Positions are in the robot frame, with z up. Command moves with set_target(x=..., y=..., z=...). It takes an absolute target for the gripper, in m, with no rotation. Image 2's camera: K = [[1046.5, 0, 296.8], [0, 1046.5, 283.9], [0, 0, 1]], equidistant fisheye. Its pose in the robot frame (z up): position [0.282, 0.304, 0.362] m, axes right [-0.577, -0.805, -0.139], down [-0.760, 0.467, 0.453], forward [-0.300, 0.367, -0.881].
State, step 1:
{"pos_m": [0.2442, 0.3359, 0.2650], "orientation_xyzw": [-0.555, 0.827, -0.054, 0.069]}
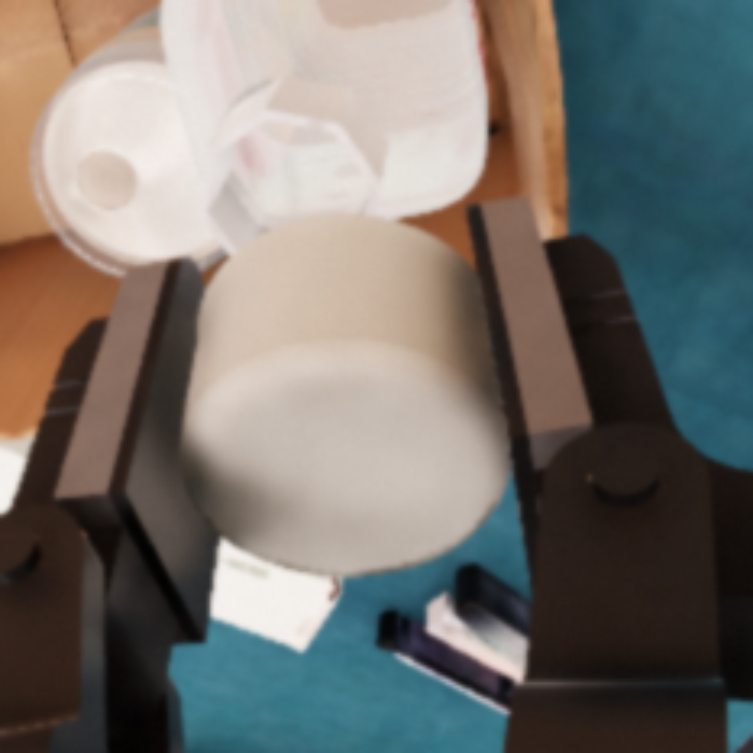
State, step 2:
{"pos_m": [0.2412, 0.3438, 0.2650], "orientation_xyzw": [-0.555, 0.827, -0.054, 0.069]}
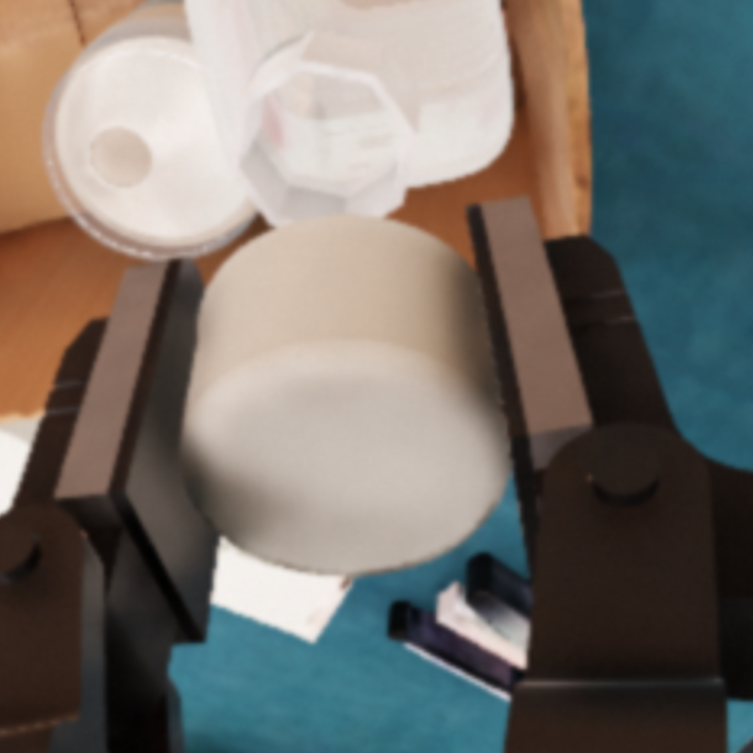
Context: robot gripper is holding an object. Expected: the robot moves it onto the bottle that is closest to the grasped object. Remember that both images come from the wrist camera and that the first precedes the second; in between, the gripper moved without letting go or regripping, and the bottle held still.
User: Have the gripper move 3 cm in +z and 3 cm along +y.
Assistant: set_target(x=0.2412, y=0.3738, z=0.2950)
